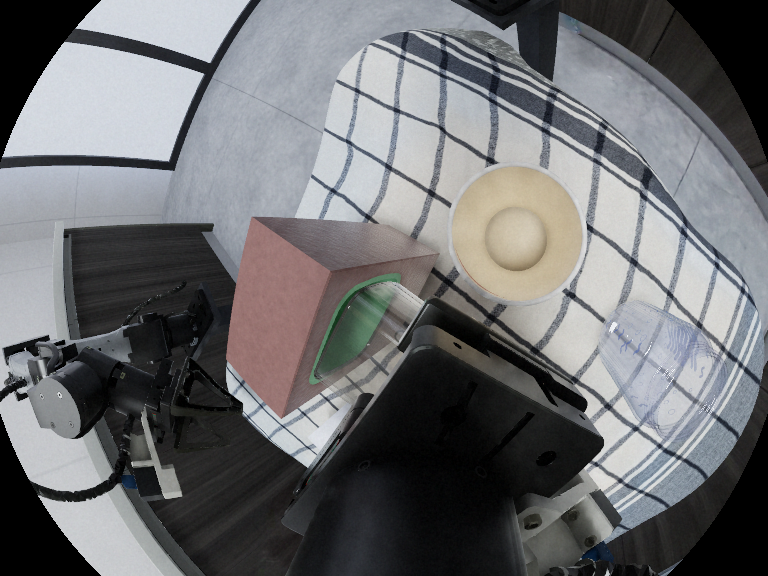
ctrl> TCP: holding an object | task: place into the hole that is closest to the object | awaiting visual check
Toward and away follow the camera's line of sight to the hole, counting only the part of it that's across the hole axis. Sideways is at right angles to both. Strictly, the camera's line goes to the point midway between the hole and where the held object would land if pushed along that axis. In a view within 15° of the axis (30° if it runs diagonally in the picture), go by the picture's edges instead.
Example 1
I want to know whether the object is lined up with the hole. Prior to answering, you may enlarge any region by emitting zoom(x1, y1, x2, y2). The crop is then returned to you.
zoom(220, 220, 430, 430)
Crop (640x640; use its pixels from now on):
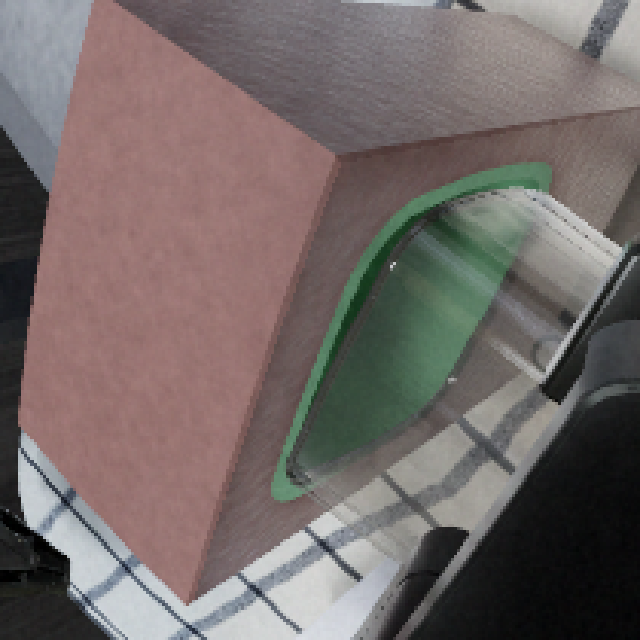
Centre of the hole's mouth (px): (421, 329)
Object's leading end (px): (424, 331)
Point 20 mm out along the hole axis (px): (498, 384)
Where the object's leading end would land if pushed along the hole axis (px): (411, 321)
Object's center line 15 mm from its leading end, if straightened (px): (484, 374)

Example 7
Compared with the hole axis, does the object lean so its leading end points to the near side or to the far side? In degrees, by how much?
0 degrees

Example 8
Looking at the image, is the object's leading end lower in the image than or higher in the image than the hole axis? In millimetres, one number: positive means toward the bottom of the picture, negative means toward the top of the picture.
0

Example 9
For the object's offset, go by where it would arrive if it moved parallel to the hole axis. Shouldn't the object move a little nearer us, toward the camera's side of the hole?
No

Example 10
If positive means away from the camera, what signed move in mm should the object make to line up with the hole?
+7 mm

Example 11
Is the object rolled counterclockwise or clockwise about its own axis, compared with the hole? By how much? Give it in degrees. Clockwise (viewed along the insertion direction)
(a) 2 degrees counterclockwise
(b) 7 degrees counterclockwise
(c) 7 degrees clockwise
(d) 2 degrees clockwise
c
